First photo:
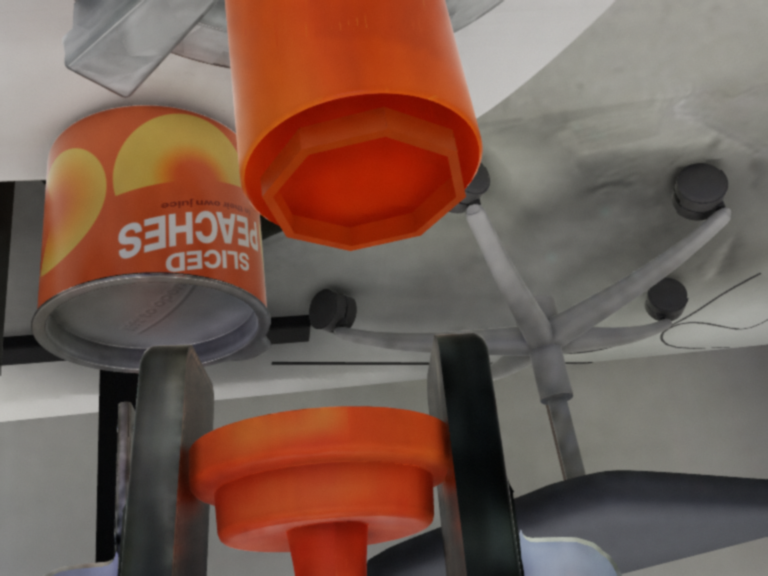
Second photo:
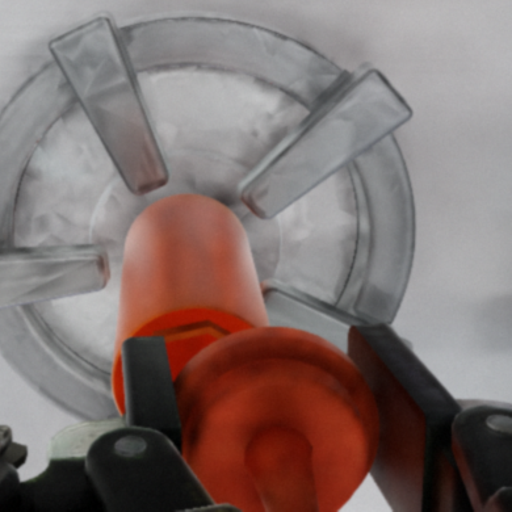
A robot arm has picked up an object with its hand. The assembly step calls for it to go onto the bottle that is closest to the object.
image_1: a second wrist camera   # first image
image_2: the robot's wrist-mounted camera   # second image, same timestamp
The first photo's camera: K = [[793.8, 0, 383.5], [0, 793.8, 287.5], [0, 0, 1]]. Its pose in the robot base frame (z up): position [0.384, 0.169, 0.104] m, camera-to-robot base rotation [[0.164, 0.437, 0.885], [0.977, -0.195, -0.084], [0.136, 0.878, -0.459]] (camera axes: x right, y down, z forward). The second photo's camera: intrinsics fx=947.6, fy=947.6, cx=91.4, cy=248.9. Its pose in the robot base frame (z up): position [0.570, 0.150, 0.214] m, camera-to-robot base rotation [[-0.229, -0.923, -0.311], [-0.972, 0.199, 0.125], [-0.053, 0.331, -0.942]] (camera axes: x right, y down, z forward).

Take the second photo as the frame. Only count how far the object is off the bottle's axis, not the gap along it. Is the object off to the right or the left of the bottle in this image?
The right

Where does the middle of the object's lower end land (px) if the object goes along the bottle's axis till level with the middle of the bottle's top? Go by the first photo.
[301, 244]

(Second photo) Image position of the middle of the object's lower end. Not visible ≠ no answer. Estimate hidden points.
[266, 422]

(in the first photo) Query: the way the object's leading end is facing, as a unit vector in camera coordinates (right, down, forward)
[-0.08, -0.90, 0.42]

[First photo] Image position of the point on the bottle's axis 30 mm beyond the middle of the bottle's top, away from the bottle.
[396, 393]

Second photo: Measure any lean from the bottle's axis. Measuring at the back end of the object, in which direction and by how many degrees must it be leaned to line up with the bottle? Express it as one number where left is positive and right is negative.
+4°

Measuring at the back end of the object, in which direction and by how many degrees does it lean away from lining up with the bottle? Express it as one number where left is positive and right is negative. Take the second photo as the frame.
-4°

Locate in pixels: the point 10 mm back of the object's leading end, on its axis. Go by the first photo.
[325, 518]

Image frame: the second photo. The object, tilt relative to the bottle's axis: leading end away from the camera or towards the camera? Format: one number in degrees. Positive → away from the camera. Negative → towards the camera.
2

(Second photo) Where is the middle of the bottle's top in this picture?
[196, 393]

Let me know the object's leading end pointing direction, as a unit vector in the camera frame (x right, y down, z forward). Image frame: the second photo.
[0.00, -0.28, 0.96]

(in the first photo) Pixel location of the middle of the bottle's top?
[366, 197]

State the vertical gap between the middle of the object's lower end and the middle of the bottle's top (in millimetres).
32

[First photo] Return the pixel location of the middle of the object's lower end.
[322, 443]

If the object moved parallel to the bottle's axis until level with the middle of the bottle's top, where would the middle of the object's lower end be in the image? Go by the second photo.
[247, 342]

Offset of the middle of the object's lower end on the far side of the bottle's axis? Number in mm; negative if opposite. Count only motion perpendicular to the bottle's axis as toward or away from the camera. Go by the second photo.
-9

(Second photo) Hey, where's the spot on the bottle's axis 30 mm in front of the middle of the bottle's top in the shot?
[205, 474]

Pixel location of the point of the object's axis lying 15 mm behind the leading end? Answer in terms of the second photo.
[284, 467]

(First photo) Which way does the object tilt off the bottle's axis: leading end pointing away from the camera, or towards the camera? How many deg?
3° towards

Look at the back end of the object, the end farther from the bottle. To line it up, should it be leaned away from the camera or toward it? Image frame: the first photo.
Toward it
